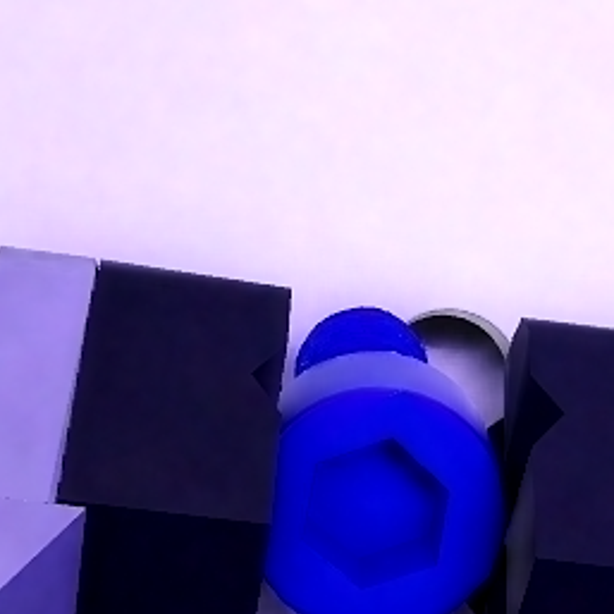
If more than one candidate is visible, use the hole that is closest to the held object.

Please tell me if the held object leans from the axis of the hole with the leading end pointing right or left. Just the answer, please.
Left
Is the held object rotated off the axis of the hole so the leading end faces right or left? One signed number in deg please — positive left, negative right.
+2
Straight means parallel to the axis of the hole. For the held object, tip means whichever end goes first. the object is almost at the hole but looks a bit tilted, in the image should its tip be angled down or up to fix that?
its tip should be angled down.
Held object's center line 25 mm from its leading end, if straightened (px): (357, 374)
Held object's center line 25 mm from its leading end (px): (378, 491)
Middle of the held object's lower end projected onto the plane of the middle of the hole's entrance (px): (362, 371)
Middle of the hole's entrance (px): (448, 382)
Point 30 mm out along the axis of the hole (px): (464, 388)
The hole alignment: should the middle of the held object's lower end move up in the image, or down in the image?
Down
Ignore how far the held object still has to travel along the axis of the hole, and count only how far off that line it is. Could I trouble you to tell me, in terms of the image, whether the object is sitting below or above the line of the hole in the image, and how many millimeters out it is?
Above, 0.7 mm
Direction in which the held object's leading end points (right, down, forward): [-0.04, -0.13, 0.99]
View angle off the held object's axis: 14°
